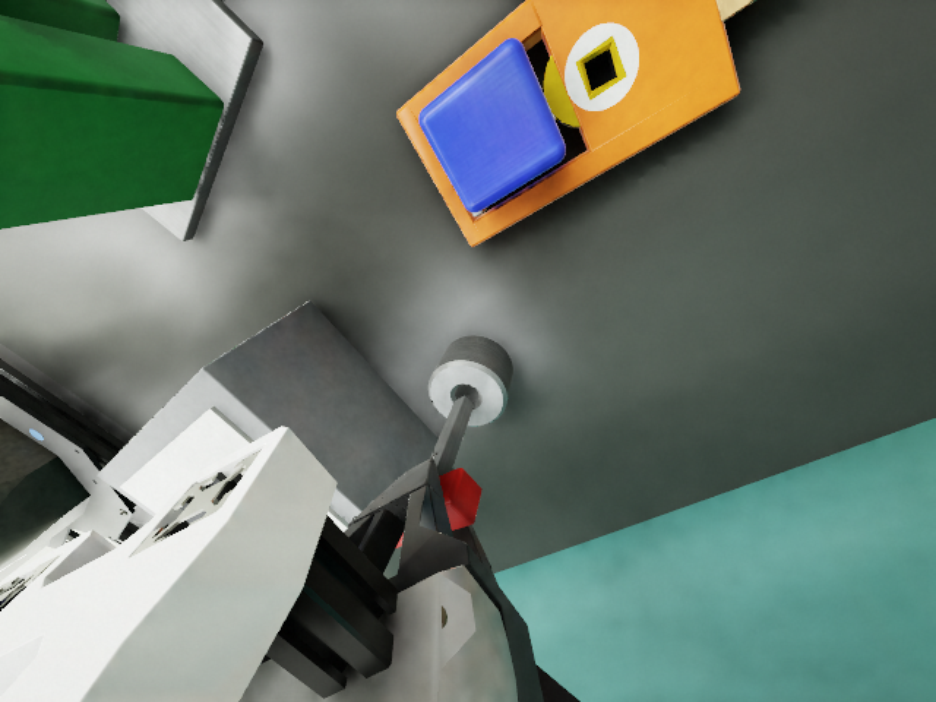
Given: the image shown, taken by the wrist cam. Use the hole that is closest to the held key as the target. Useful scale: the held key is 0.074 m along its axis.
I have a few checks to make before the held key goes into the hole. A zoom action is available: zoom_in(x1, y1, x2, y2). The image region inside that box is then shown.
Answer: zoom_in(390, 340, 540, 490)
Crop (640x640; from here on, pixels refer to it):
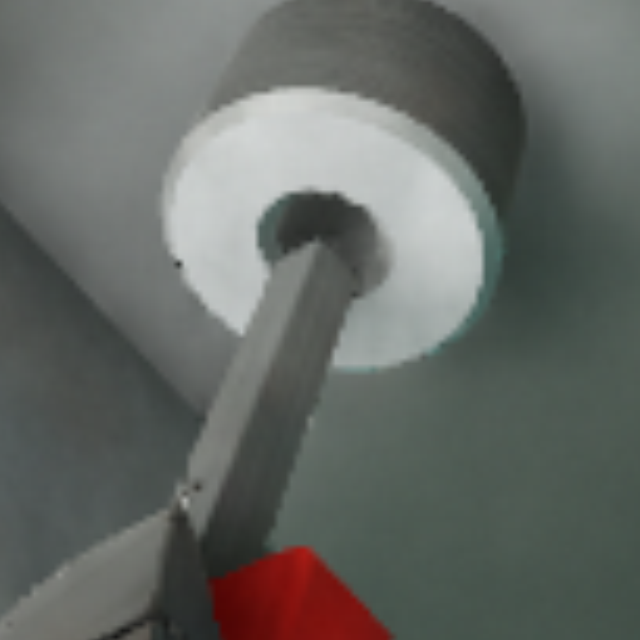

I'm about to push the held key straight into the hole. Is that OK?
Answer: Yes. It's lined up and straight, so push it straight in.
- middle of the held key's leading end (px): (317, 271)
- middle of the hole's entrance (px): (324, 246)
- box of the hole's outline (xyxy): [261, 192, 388, 298]
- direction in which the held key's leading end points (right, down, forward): [0.23, -0.48, 0.85]
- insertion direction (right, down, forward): [0.22, -0.49, 0.84]
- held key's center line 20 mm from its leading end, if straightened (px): (276, 380)
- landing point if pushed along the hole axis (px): (326, 247)
